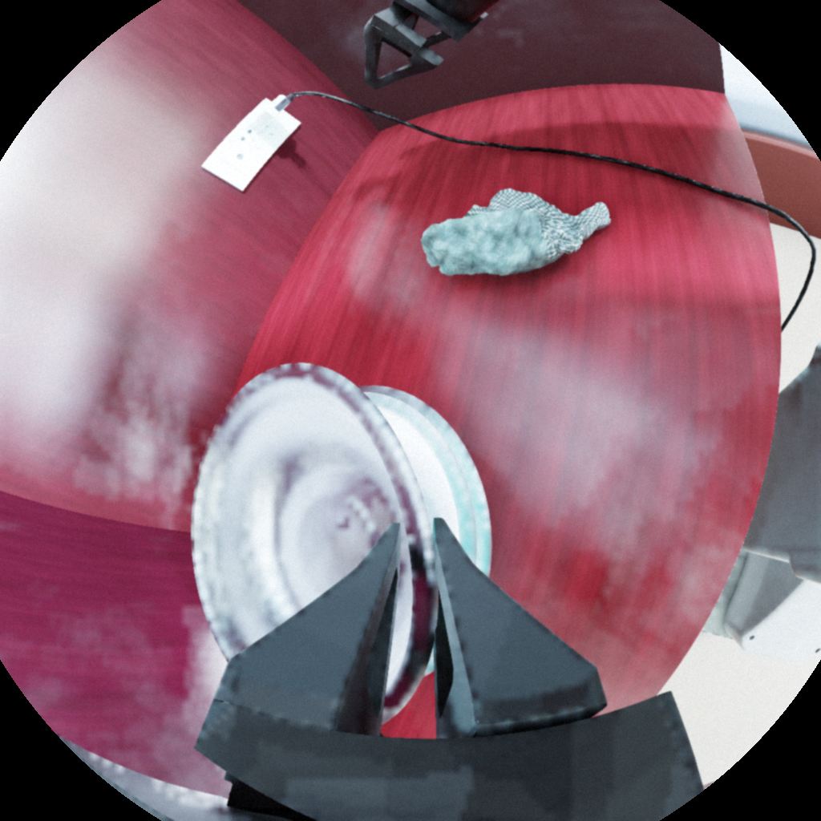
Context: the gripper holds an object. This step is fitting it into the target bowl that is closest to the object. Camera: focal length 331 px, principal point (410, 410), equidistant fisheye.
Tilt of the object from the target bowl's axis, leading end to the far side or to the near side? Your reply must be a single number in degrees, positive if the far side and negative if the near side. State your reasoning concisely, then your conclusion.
Leading end at (331, 547)
30 mm back along its center line: (288, 552)
If it were straight, that would be at (287, 547)
The difference has a component of 0.4 px to the near side
At about 1.21 px/mm, that's 0.4 / 1.21 = 0.3 mm
Its rear end leans asin(0.3 / 30) = 1° that way, so its leading end points to the far side
Answer: 1
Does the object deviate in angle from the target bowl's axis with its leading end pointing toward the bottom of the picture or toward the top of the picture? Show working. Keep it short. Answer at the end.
Leading end at (331, 547)
30 mm back along its center line: (288, 552)
If it were straight, that would be at (287, 547)
The difference has a component of 4.6 px toward the bottom of the picture
At about 2.03 px/mm, that's 4.6 / 2.03 = 2.3 mm
Its rear end leans asin(2.3 / 30) = 4° that way, so its leading end points toward the top of the picture
Answer: Up
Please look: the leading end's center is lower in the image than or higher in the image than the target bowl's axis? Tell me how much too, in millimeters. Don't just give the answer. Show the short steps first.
Leading end at (331, 547), target bowl at (329, 537)
Gap along the axis ≈ 7.8 mm
Pushed straight in, it lands at (341, 547)
Its miss has a component of 10.6 px toward the bottom of the picture
Scale that way ≈ 1.71 px/mm
Offset = 10.6 / 1.71 = 6.2 mm
Answer: Lower, 6.2 mm
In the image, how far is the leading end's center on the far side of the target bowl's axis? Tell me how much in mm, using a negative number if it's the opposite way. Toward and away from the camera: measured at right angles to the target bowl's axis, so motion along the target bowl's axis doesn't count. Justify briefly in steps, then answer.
Leading end at (331, 547), target bowl at (329, 537)
Gap along the axis ≈ 7.8 mm
Pushed straight in, it lands at (341, 547)
Its miss has a component of 11.6 px to the near side
Scale that way ≈ 1.22 px/mm
Offset = 11.6 / 1.22 = 9.5 mm
Answer: -9.5
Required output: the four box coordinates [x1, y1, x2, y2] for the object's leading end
[277, 455, 412, 637]
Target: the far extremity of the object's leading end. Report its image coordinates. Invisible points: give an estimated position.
(277, 546)
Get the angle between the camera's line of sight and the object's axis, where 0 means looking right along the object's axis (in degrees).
46 degrees
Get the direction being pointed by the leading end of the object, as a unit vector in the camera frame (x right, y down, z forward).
[0.53, 0.22, 0.82]
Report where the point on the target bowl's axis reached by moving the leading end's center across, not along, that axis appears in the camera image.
(319, 537)
